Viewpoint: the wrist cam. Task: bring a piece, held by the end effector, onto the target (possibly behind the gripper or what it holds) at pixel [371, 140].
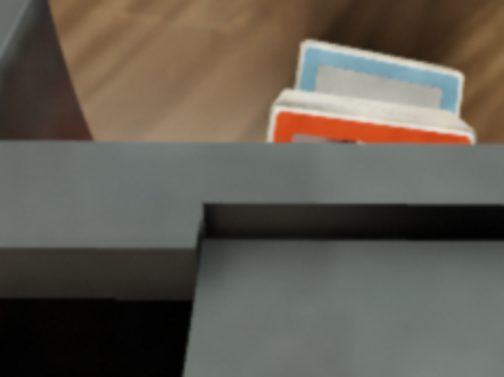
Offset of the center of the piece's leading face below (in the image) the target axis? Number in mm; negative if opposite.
7.2

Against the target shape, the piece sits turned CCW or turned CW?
CCW

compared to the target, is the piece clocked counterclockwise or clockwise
counterclockwise

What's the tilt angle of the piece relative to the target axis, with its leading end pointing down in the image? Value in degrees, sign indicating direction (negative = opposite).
-1.4

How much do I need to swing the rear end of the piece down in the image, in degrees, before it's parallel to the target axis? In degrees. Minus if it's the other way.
-1.4

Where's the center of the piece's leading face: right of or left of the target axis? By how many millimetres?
left, 2.5 mm

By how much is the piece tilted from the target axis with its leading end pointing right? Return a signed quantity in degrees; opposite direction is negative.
-0.6

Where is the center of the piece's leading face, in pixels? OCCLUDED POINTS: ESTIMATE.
(357, 192)

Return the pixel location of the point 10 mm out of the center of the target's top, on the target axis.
(372, 149)

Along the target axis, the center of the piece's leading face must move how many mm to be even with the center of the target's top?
Hard to tell from nearly end-on: roughly 1 to 20 mm. A side view would help.

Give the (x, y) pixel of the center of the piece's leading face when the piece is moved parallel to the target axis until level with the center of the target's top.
(357, 184)
